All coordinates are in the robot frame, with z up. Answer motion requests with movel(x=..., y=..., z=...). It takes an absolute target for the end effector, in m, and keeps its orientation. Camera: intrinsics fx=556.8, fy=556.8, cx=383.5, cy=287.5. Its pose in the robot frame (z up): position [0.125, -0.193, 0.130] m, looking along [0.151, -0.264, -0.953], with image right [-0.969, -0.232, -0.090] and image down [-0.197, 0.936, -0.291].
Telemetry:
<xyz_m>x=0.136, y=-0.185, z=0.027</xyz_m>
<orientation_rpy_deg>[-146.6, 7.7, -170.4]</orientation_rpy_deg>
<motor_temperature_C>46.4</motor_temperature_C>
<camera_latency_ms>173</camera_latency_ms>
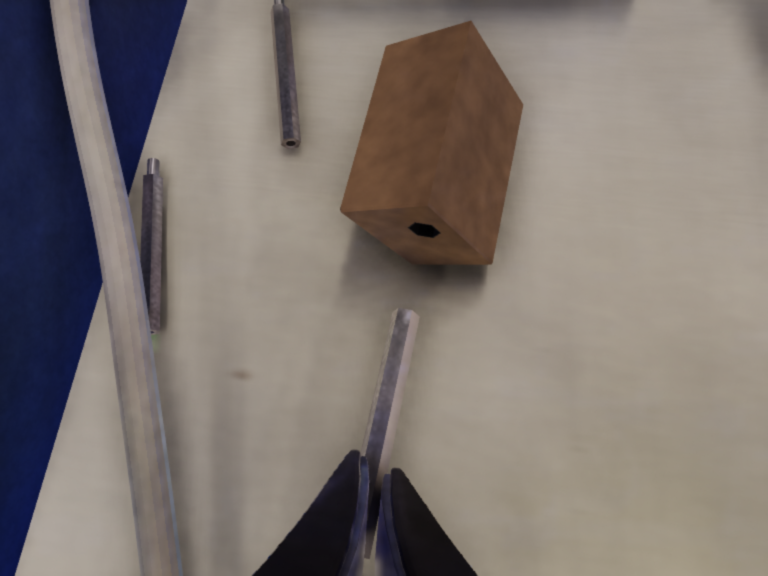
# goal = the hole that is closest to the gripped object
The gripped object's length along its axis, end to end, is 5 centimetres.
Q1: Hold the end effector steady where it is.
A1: movel(x=0.136, y=-0.185, z=0.027)

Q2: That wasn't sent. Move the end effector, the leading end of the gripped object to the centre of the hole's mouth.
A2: movel(x=0.136, y=-0.203, z=0.028)
